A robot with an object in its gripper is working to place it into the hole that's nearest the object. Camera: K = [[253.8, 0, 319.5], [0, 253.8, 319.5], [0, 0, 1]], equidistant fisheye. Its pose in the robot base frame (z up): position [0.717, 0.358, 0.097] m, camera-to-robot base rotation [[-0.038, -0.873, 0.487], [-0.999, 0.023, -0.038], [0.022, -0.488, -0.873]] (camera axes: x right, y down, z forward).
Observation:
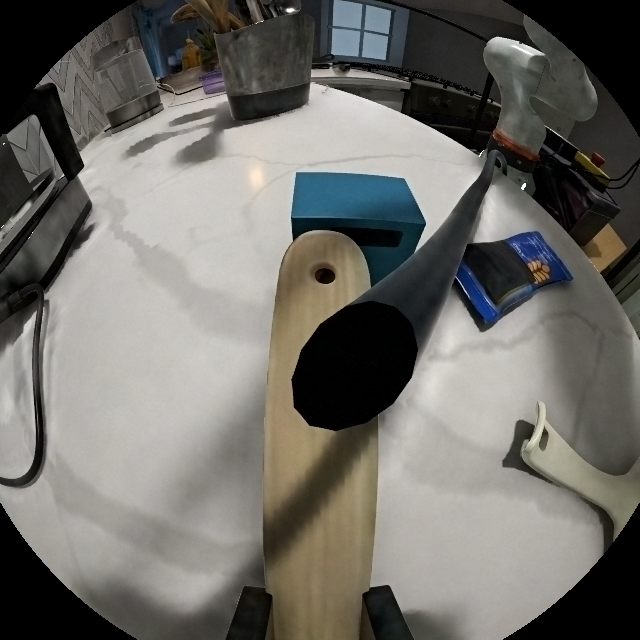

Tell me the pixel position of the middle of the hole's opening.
(366, 237)
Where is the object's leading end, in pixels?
(325, 236)
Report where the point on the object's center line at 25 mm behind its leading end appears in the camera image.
(323, 295)
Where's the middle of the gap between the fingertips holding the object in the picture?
(316, 609)
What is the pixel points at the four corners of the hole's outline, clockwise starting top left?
(329, 226), (404, 230), (398, 247), (328, 245)
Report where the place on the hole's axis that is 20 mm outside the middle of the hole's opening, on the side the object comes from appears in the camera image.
(373, 277)
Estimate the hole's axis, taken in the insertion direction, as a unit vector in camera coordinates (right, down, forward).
[-0.02, -0.87, 0.49]
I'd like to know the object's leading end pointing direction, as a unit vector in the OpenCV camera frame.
[0.04, -0.88, 0.47]
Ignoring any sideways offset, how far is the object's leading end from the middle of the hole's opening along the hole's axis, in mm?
5.1 mm
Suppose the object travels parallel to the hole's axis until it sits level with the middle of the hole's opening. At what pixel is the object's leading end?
(325, 227)
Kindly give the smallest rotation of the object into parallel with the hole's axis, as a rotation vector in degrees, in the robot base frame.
[0, 1, 3]
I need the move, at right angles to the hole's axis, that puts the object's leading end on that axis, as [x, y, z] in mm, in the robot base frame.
[-0.4, -16.0, -4.3]
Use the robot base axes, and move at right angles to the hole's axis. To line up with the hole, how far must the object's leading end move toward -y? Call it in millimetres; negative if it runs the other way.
16.0
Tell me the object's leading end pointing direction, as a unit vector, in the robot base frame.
[1.00, -0.08, 0.02]
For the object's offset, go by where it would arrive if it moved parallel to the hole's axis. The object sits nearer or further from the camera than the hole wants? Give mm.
Nearer, 7.3 mm.
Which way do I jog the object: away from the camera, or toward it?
away
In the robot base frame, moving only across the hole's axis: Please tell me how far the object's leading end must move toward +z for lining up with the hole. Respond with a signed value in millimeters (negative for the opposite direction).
-4.3
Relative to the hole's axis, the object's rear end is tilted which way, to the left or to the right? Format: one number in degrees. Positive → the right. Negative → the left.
-3
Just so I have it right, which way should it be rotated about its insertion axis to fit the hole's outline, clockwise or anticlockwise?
Anticlockwise
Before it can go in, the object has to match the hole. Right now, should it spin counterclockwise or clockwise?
counterclockwise
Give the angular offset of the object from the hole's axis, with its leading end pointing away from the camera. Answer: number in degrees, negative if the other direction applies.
0
